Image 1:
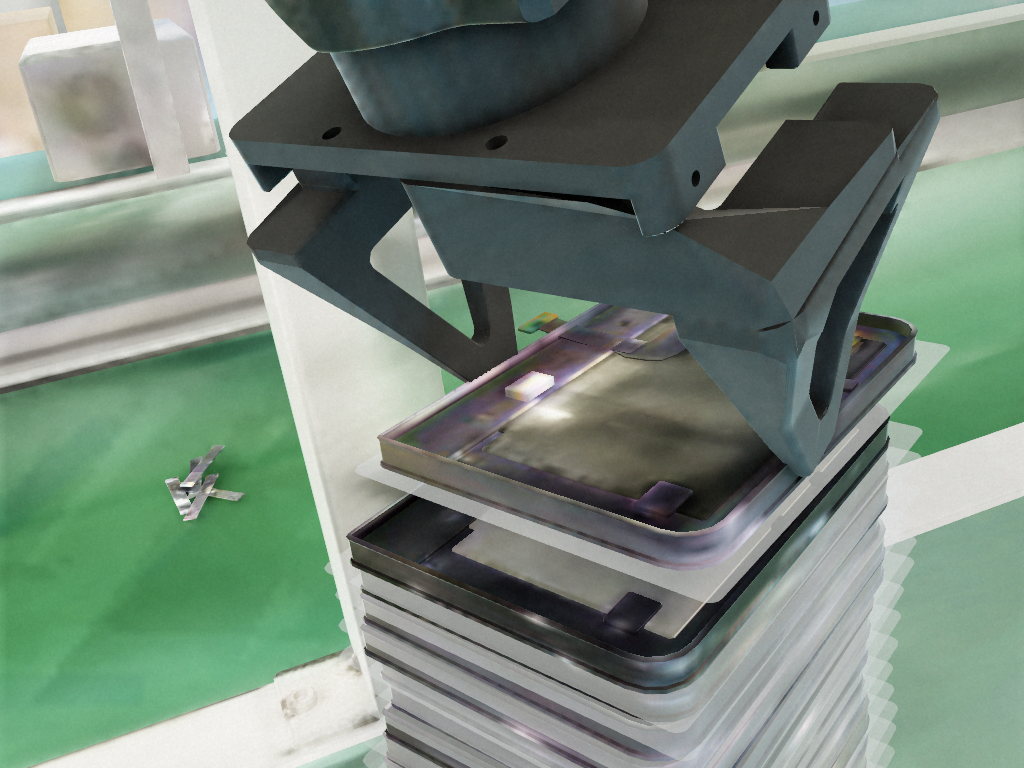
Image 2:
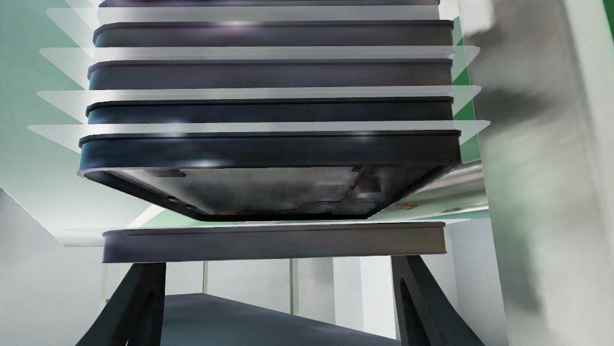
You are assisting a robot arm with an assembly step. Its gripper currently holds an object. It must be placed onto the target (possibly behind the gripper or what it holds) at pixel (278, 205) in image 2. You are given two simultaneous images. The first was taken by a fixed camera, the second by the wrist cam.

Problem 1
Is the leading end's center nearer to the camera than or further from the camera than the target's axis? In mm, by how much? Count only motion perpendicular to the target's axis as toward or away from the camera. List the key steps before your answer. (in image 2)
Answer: Image 2: leading end at [280, 236], target at [278, 205]
Image 1: leading end at [666, 405], target at [636, 467]
Let g be the gap along the axis, d the offset away from image 2's camera, and s the offset to the right in image 2
s ≈ 0.3 mm
In image 2 it looks 12.7 mm out along the axis: 0.99 g + 0.14 d = 12.7
In image 1 it looks 8.7 mm across the axis (right is positive): 0.61 d - 0.8 s = 8.7
Solving: g = 10.8 mm, d = 14.7 mm
Final answer: further, 14.7 mm

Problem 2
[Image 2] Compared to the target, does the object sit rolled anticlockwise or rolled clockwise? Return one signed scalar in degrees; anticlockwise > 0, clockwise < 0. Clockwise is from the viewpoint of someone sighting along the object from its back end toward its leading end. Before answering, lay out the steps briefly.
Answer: Across its leading end, its midline runs from [156, 239] to [400, 233]
Matched to the target, that would run from [157, 239] to [400, 233]
So it's rolled about 1° clockwise
Final answer: -1

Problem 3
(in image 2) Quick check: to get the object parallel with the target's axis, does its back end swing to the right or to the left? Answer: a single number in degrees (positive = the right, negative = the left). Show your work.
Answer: Leading end at [280, 236]
10 mm back along its center line: [280, 261]
If it were straight, that would be at [280, 261]
The difference has a component of 0.1 px to the right
At about 2.46 px/mm, that's 0.1 / 2.46 = 0.0 mm
Its back end leans asin(0.0 / 10) = 0° that way
Final answer: 0

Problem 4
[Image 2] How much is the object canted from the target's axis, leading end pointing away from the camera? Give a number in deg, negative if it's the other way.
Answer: -1
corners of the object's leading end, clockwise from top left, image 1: [349, 471], [639, 293], [953, 346], [714, 607]
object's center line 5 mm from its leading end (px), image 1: [665, 388]
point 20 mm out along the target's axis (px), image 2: [279, 259]
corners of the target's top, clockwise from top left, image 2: [52, 171], [469, 162], [368, 219], [200, 223]
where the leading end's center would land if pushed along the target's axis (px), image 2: [279, 210]
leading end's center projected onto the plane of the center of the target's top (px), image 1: [668, 441]

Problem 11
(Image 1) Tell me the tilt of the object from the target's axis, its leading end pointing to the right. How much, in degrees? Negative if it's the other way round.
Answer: 0
